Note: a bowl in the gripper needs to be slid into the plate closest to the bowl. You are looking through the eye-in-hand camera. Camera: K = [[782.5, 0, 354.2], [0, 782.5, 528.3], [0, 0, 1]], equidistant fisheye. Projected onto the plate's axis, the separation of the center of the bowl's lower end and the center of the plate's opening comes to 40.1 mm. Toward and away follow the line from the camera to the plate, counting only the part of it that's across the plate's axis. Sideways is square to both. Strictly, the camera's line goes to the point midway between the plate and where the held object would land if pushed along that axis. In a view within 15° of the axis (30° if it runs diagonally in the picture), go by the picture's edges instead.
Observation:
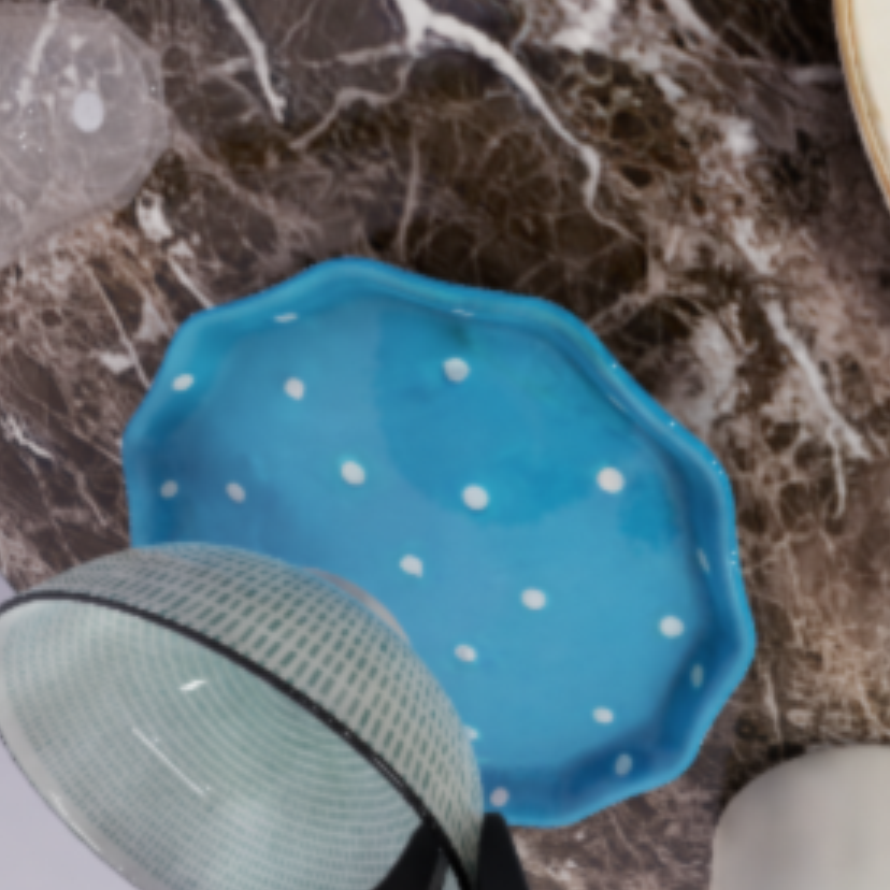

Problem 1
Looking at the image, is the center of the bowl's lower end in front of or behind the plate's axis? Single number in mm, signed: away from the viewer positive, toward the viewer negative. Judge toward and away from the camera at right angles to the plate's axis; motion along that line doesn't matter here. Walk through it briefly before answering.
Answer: Leading end at (328, 643), plate at (397, 607)
Gap along the axis ≈ 40.1 mm
Pushed straight in, it lands at (391, 553)
Its miss has a component of 41.5 px toward the viewer
Scale that way ≈ 2.6 px/mm
Offset = 41.5 / 2.6 = 16.0 mm
So: -16.0
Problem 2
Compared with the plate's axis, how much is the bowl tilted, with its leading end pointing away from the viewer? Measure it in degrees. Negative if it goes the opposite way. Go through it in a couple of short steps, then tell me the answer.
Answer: Leading end at (328, 643)
50 mm back along its center line: (218, 797)
If it were straight, that would be at (218, 795)
The difference has a component of 1.2 px away from the viewer
At about 2.22 px/mm, that's 1.2 / 2.22 = 0.5 mm
Its rear end leans asin(0.5 / 50) = 1° that way, so its leading end points toward the viewer
So: -1
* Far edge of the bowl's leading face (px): (297, 691)
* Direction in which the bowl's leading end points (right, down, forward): [0.42, -0.52, 0.74]
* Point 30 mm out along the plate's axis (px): (354, 673)
